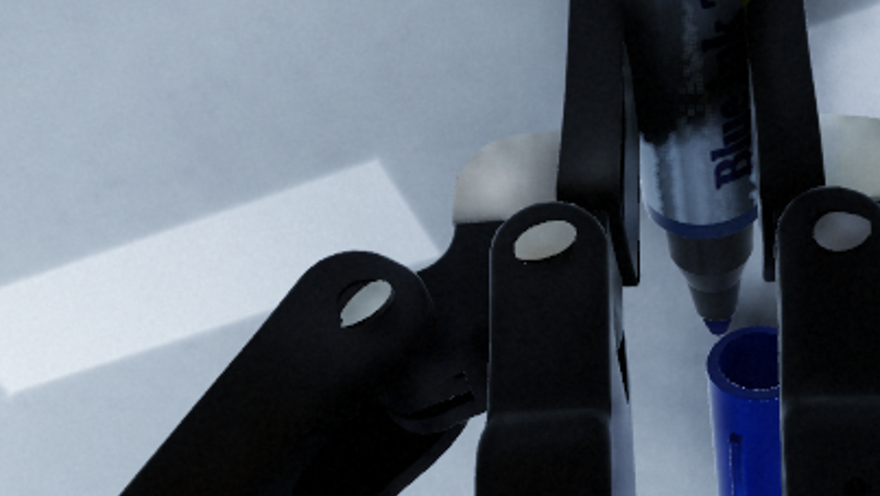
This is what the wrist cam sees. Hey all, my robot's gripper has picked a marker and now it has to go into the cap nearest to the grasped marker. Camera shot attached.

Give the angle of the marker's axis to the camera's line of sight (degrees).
40°
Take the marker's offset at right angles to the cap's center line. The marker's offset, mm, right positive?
-6 mm
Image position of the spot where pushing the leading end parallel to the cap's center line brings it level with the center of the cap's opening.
[721, 375]
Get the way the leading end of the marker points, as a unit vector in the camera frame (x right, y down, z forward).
[0.06, 0.72, 0.69]
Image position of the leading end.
[719, 333]
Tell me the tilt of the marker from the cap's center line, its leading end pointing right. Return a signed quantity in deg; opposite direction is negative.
+1
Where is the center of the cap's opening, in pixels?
[759, 360]
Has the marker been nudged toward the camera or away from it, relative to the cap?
Toward it
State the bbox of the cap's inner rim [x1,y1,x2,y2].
[718, 332, 800, 389]
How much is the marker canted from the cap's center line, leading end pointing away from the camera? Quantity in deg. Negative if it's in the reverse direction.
+8
